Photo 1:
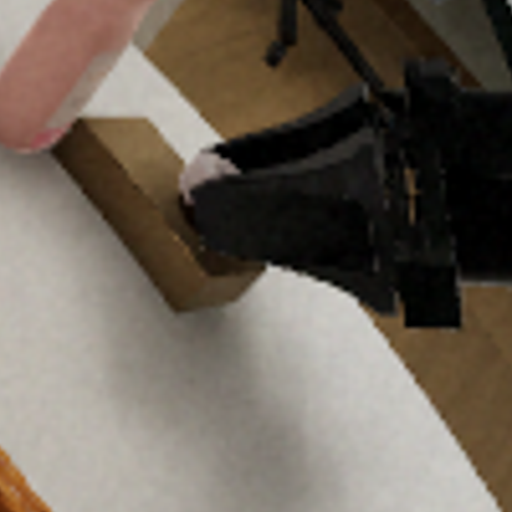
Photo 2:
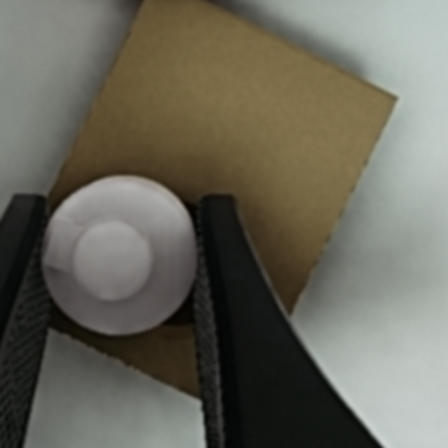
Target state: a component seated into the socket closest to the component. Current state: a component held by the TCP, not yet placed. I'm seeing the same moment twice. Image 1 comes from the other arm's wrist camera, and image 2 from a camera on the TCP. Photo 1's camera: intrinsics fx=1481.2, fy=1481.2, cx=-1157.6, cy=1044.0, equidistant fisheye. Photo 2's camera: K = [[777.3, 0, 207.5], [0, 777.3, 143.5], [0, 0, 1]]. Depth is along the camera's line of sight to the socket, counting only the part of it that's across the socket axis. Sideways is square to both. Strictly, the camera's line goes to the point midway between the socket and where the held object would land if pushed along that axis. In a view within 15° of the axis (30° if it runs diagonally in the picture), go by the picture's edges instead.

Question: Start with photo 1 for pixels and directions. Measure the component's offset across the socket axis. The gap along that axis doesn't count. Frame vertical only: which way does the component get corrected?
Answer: Toward the bottom
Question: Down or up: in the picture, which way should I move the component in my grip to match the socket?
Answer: down
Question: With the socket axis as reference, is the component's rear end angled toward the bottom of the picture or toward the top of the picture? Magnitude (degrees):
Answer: up, 1°
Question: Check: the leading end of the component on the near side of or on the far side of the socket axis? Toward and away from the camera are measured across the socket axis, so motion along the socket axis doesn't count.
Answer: near side
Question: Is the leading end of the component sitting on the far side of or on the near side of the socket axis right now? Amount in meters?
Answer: near side, 0.010 m
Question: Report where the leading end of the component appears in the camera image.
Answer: (205, 205)
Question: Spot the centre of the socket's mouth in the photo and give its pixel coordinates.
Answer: (205, 225)
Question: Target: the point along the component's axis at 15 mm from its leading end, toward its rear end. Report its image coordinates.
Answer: (228, 177)
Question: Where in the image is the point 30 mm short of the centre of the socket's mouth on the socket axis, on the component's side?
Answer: (253, 172)
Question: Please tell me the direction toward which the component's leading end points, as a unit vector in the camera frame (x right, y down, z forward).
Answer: [0.04, 0.24, 0.97]
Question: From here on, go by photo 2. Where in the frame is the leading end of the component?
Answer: (125, 246)
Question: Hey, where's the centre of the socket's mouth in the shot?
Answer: (175, 271)
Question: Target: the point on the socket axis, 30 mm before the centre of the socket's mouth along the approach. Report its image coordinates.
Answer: (172, 306)
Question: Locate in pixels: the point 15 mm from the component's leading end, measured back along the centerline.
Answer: (118, 258)
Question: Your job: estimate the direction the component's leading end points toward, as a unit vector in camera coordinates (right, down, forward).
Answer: [-0.03, 0.00, 1.00]
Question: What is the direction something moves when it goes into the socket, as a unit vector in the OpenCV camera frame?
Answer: [-0.03, -0.02, 1.00]
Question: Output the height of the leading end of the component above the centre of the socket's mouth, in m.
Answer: 0.010 m
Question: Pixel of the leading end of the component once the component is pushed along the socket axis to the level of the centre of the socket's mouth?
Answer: (129, 238)
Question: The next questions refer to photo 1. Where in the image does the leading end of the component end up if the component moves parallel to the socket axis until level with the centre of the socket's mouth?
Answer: (189, 222)
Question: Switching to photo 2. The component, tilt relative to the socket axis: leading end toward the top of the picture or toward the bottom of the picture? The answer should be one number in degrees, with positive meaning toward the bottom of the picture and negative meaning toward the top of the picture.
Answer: +1
